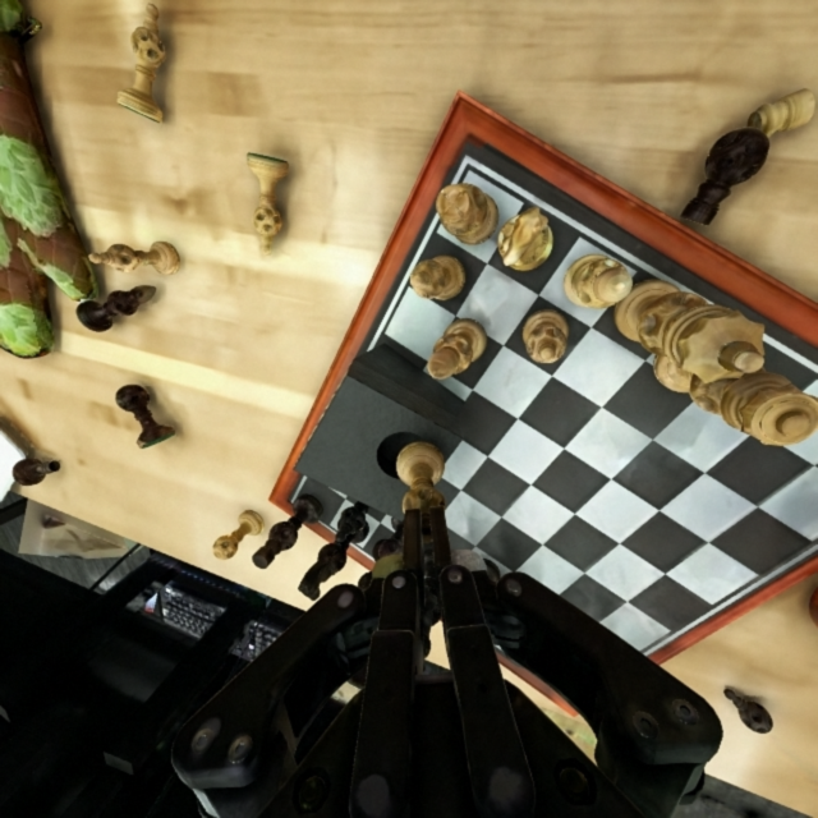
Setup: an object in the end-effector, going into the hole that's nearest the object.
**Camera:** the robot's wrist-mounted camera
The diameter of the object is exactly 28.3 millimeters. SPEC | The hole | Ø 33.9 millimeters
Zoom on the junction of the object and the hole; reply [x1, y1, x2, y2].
[320, 390, 520, 590]
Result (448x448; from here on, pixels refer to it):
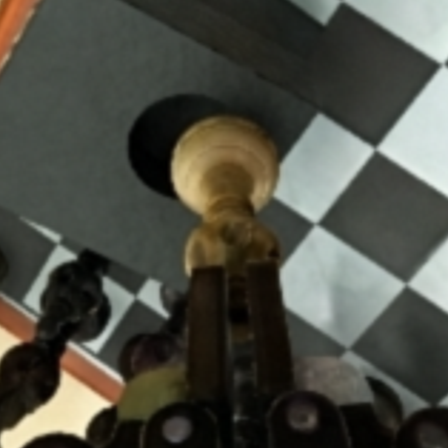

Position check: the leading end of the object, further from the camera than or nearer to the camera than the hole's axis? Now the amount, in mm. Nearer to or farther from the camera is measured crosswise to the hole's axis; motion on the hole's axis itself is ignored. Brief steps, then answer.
Leading end at (224, 161), hole at (188, 148)
Gap along the axis ≈ 6.6 mm
Pushed straight in, it lands at (223, 148)
Its miss has a component of 1.5 px further from the camera
Scale that way ≈ 3.14 px/mm
Offset = 1.5 / 3.14 = 0.5 mm
Answer: further, 0.5 mm

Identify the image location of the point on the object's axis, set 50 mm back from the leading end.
(232, 275)

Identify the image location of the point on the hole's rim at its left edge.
(127, 150)

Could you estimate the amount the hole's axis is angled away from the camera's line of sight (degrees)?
30°

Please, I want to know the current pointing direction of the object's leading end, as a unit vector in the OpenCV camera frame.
[-0.01, -0.36, 0.93]

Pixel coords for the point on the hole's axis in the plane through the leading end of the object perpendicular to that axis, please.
(188, 160)

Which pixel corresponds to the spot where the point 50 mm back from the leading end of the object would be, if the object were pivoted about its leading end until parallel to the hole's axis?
(233, 282)
